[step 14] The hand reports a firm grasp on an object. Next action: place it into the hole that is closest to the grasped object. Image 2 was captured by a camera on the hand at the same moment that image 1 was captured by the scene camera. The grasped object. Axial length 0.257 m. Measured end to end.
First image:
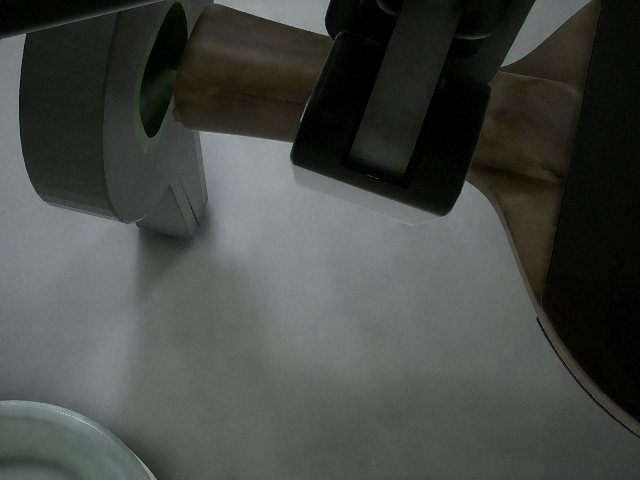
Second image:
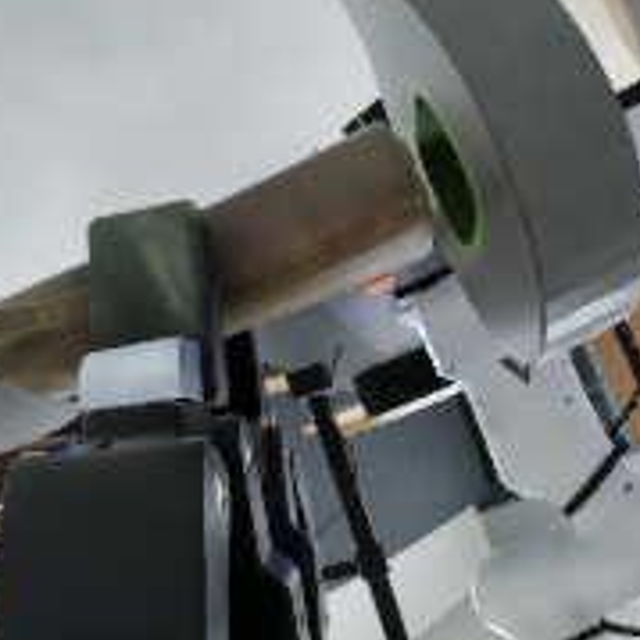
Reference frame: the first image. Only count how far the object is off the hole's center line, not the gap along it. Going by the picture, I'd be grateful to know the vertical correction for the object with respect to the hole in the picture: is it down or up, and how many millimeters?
Down, 3 mm

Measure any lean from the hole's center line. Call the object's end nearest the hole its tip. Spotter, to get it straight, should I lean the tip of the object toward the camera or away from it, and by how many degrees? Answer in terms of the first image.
Toward the camera, 2°

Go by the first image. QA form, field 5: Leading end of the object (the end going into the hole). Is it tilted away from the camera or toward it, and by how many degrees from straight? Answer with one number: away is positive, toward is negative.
2°

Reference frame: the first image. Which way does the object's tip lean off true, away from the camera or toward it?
Away

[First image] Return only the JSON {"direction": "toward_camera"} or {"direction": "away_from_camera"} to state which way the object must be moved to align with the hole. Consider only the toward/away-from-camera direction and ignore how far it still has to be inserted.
{"direction": "toward_camera"}

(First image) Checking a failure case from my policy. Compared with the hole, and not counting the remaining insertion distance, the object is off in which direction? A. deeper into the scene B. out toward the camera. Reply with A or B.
A
